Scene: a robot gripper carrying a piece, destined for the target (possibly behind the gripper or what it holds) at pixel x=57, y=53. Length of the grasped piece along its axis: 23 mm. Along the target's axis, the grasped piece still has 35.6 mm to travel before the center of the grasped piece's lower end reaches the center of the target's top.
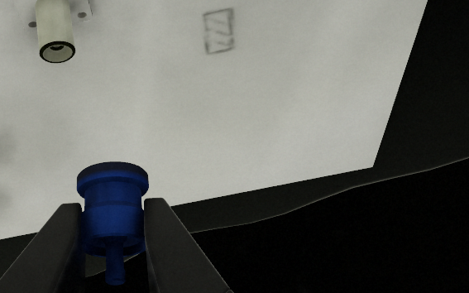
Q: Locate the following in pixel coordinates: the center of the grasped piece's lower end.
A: [112, 175]
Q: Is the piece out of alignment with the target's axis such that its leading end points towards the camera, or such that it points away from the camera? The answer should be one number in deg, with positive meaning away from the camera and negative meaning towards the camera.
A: -1.2
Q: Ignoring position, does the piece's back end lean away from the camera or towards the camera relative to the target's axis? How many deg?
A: away, 1.2°
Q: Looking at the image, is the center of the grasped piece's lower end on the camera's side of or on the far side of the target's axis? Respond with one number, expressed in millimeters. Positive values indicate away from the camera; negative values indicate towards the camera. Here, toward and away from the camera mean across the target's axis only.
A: -3.7
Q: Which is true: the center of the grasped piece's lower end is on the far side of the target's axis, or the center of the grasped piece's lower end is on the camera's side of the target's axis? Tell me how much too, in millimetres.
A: camera's side, 3.7 mm
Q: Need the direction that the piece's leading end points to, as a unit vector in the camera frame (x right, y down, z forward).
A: [-0.02, -0.84, 0.54]
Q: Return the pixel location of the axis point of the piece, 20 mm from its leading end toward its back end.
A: [114, 270]
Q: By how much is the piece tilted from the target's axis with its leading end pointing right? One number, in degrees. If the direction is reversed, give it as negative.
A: 6.9
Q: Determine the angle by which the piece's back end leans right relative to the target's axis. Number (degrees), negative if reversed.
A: -6.9
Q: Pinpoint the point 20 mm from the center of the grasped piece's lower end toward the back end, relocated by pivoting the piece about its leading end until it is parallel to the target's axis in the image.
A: [127, 268]
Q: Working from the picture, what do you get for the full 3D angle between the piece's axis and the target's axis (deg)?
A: 7.0°
